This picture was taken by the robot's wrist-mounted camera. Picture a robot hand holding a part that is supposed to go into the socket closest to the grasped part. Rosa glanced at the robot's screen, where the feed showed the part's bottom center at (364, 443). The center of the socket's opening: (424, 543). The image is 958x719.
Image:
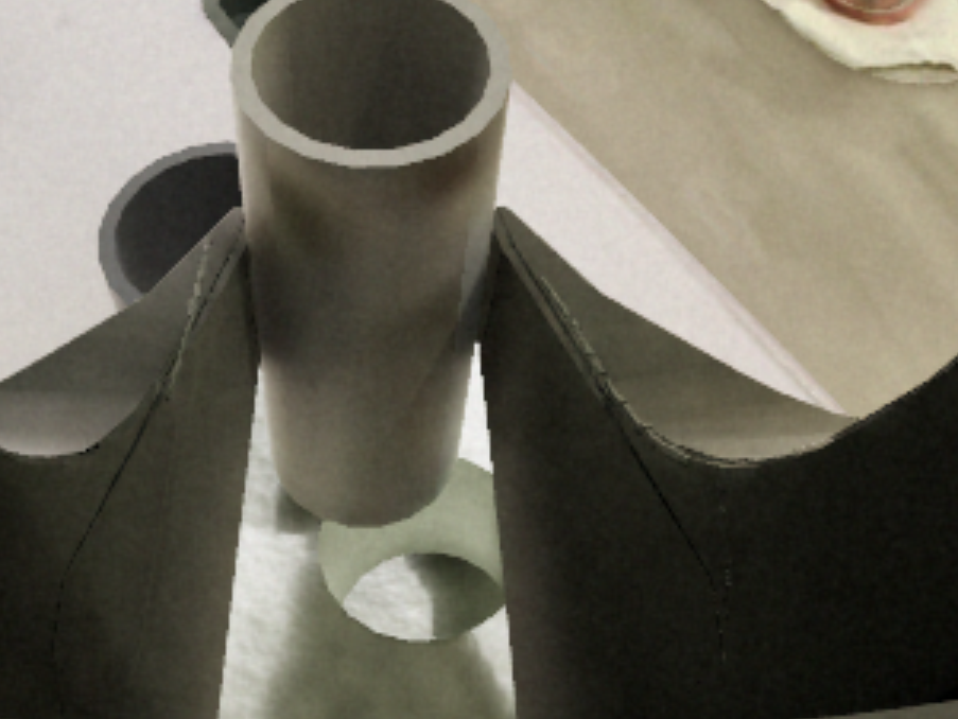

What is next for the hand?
Tilt the part's rear end 3° to the left, pivoting on its bottom. Move the part 7.3 mm to the right and 14.6 mm toward the viewer. Then guide it straight in.

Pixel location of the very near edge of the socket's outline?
(431, 640)

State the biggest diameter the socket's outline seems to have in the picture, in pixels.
212 px

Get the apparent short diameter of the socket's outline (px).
187 px

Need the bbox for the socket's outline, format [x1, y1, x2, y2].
[318, 452, 529, 640]

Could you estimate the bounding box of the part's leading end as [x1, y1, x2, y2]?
[271, 364, 458, 527]

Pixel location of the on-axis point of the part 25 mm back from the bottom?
(366, 350)

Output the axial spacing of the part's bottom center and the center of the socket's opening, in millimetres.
4.3 mm

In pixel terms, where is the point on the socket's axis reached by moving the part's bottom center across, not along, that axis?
(423, 530)

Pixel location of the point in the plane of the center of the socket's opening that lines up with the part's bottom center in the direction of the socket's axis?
(366, 457)

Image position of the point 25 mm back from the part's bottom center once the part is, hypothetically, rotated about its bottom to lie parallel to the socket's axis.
(354, 347)
